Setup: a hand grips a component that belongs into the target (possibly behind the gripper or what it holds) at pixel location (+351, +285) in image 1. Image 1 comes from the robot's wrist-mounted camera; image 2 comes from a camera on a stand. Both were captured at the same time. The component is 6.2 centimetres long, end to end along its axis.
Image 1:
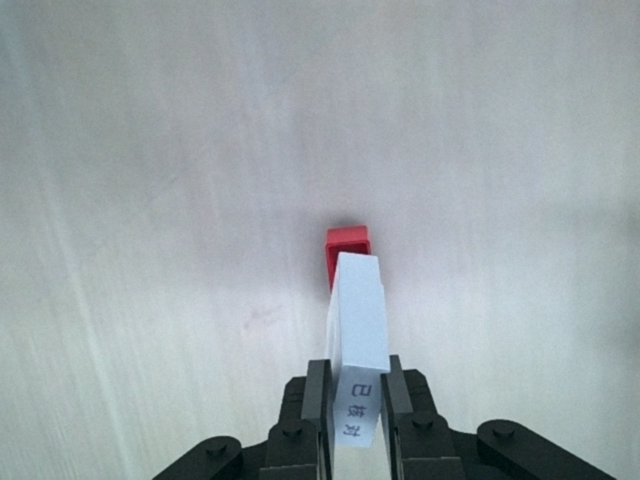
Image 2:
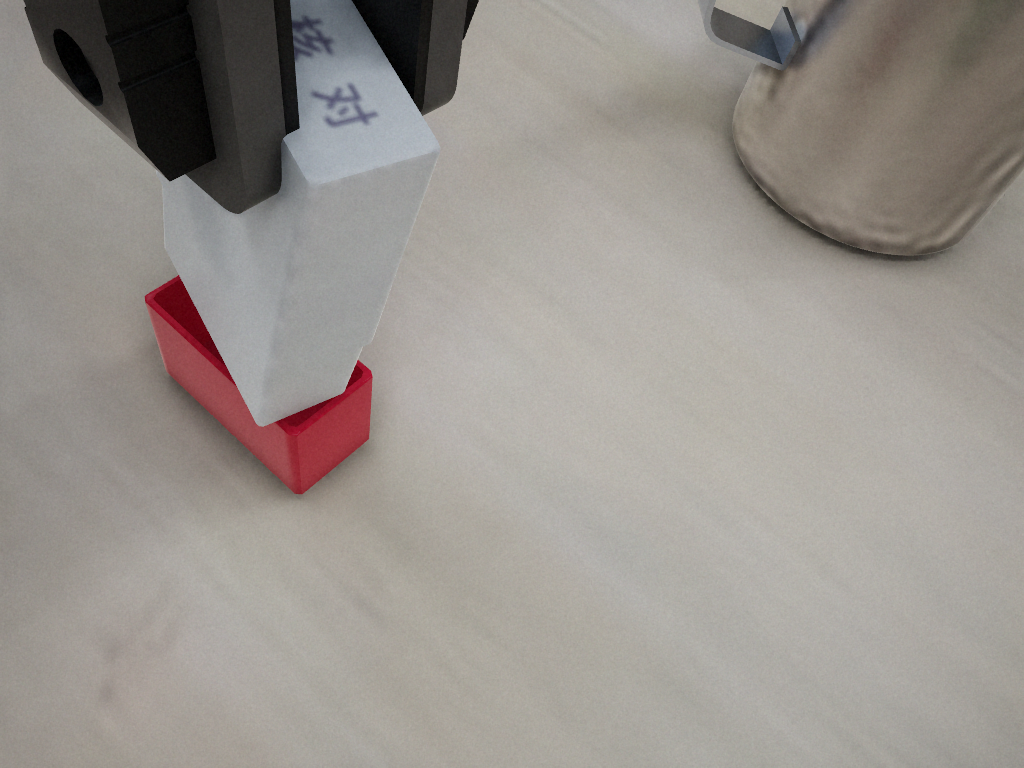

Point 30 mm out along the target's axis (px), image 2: (240, 205)
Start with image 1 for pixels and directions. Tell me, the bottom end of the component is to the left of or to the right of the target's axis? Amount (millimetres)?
Left, 0.3 mm
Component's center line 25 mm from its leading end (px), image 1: (353, 331)
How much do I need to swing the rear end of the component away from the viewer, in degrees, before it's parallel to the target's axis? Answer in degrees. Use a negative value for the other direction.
-13
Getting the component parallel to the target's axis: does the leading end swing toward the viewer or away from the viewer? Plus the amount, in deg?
Away, 13°
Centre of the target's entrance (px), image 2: (258, 335)
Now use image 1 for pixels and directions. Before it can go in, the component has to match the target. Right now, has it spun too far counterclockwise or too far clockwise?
clockwise
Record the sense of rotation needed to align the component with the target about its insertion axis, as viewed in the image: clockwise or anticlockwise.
anticlockwise
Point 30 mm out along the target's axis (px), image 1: (352, 316)
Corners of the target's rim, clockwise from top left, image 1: (327, 246), (367, 242), (375, 324), (337, 327)
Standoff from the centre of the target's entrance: 5.2 mm
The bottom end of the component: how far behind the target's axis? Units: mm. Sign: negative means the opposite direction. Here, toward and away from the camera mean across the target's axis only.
0.2
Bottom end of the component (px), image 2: (254, 317)
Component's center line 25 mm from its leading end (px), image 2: (267, 233)
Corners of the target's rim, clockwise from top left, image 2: (149, 297), (226, 250), (367, 373), (293, 431)
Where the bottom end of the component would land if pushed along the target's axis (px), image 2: (257, 336)
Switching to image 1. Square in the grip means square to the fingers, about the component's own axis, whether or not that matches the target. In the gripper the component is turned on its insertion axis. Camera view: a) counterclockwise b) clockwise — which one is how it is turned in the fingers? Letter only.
b
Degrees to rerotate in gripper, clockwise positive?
-13°
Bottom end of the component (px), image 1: (351, 291)
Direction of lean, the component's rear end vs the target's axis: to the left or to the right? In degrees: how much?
Right, 1°
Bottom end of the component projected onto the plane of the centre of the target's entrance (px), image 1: (351, 286)
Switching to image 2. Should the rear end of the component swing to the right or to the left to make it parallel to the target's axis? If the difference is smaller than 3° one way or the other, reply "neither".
Left
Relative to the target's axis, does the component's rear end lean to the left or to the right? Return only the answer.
Right
